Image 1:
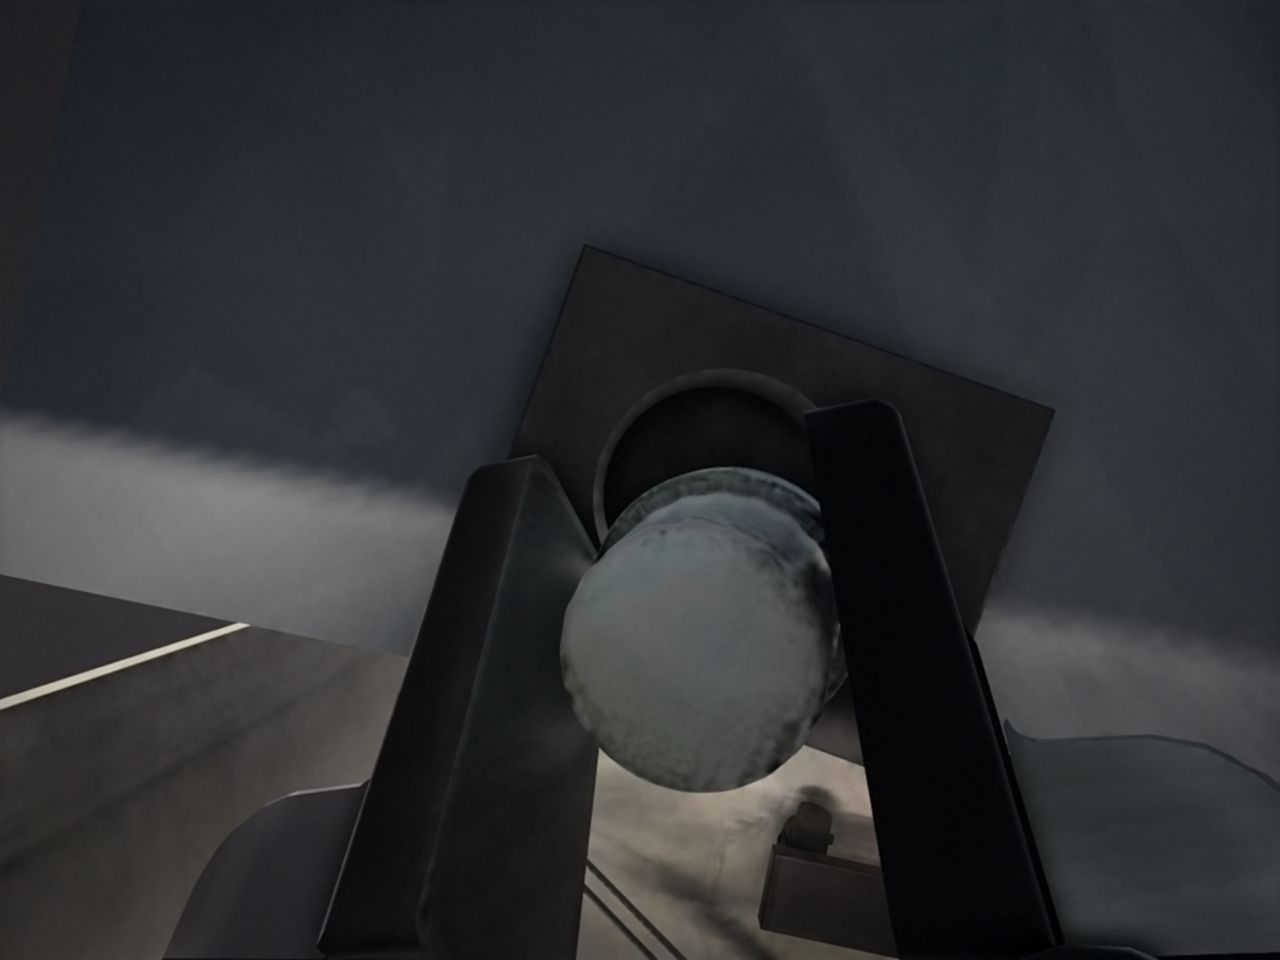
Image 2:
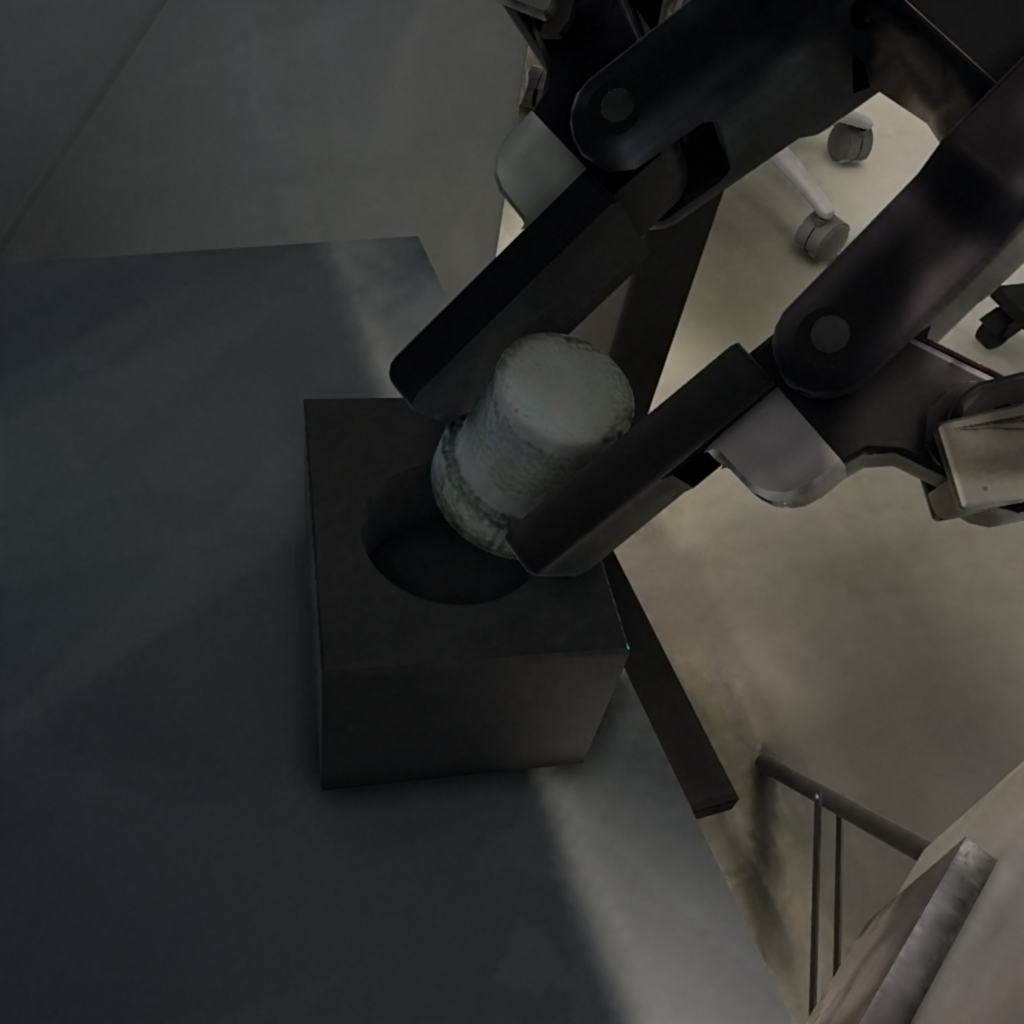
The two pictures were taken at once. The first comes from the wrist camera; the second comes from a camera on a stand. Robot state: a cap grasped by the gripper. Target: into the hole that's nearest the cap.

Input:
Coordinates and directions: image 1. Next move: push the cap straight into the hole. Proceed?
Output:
No. Swing the cap's rear end 12° right and 4° up in the image, pivoting on its leading end. Shift the cap 9.3 mm up in the image. Then guide it straight in.
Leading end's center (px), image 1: [729, 592]
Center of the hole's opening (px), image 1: [723, 499]
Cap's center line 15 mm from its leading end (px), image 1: [708, 628]
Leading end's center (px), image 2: [511, 488]
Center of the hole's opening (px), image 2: [454, 529]
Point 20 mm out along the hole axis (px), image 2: [469, 434]
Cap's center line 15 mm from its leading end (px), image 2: [544, 429]
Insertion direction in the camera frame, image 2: [-0.15, 0.66, 0.74]
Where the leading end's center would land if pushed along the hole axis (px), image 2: [506, 510]
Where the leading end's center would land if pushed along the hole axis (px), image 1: [725, 586]
